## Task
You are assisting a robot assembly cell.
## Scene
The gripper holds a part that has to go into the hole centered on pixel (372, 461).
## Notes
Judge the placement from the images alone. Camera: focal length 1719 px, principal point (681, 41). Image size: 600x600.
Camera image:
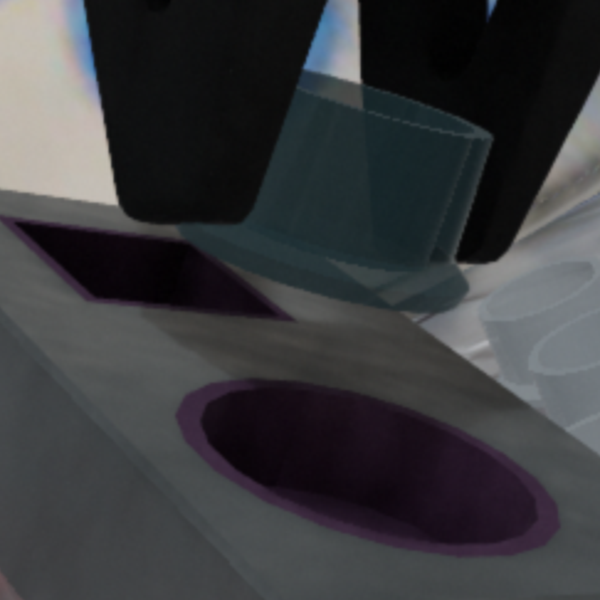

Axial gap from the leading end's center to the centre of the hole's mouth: 8.7 mm
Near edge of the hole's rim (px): (357, 527)
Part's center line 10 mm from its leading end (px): (359, 137)
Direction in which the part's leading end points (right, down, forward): [-0.31, 0.95, 0.01]

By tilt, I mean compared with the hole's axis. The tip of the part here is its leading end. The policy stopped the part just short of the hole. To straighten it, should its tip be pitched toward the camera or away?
Its tip should be pitched away from the camera.
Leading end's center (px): (319, 262)

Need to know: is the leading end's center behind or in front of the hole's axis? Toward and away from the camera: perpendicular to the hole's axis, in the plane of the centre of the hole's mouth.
Behind

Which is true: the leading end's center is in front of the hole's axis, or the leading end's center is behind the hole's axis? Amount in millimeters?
Behind, 13.5 mm
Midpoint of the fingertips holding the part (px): (316, 243)
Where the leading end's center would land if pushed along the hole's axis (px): (282, 369)
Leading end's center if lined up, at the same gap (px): (413, 343)
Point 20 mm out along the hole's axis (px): (466, 189)

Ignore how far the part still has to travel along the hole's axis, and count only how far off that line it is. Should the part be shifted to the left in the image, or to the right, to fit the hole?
It should be shifted to the right.

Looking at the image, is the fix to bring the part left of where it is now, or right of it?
The fix is to bring it right.
